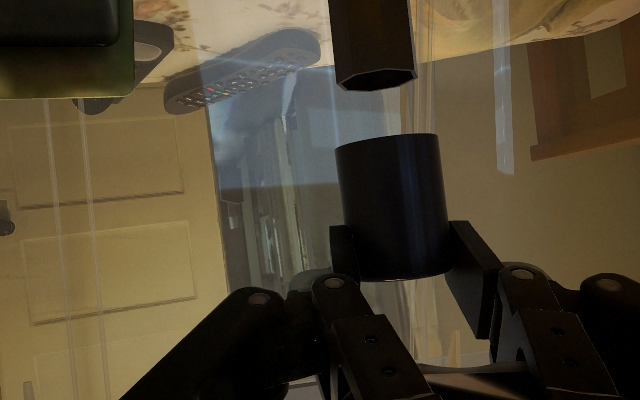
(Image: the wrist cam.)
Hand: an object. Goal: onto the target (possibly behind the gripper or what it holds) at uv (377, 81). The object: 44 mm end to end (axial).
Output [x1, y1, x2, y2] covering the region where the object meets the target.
[240, 20, 610, 390]
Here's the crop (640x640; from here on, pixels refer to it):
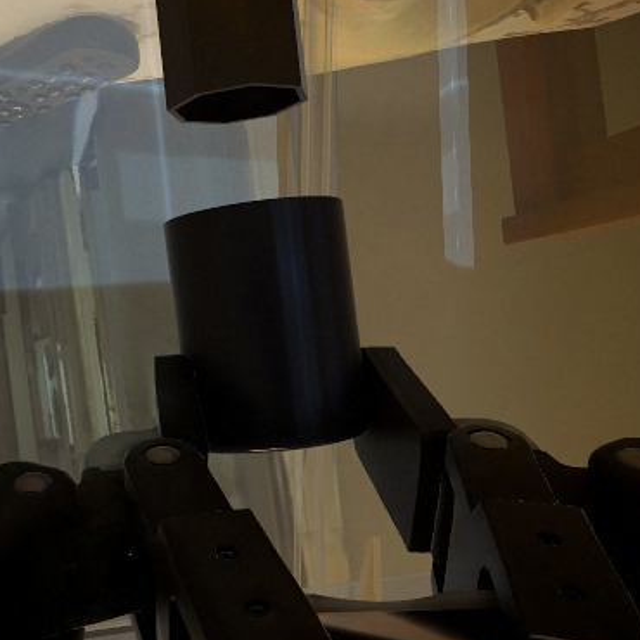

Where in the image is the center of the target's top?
(238, 105)

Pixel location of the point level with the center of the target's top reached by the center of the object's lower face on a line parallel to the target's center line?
(238, 96)

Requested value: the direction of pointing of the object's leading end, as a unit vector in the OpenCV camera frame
[-0.12, -0.99, 0.03]

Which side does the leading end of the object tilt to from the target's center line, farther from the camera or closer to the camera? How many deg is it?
Closer, 1°

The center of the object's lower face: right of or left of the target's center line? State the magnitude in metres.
0.000 m

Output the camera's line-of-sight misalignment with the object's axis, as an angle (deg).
83°

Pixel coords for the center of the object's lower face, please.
(251, 213)

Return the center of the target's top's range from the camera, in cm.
18.3 cm

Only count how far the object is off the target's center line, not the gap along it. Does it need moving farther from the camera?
Yes.

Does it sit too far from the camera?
No.

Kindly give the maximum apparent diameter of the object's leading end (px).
181 px

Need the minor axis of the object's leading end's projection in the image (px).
23 px
